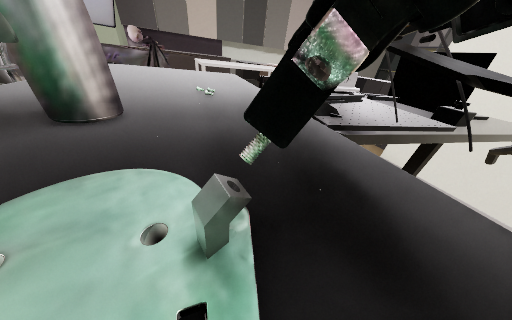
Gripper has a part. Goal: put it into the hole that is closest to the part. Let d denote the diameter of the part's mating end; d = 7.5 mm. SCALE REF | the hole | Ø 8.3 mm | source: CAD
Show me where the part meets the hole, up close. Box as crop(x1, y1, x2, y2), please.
crop(200, 120, 300, 220)
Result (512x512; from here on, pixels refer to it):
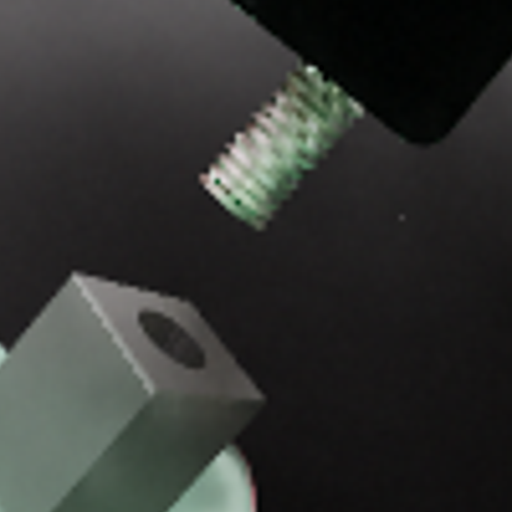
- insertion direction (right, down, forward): [-0.64, 0.75, 0.16]

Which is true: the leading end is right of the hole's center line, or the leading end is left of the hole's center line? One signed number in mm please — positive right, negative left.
-4.1

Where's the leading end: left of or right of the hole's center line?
left
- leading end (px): (232, 201)
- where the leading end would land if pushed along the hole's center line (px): (133, 317)
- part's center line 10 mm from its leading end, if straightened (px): (303, 117)
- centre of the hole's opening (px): (172, 338)
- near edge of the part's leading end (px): (226, 206)
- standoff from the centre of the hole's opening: 14.7 mm
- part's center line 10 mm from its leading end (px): (304, 118)
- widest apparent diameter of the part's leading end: 83 px
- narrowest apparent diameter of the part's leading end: 15 px

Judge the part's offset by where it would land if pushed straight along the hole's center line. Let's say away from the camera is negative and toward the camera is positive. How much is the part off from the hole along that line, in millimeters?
+2.3 mm

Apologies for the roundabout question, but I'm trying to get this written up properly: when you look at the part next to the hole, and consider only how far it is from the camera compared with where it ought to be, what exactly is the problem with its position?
It's too close to the camera
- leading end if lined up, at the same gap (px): (269, 226)
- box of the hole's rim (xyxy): [138, 309, 206, 370]
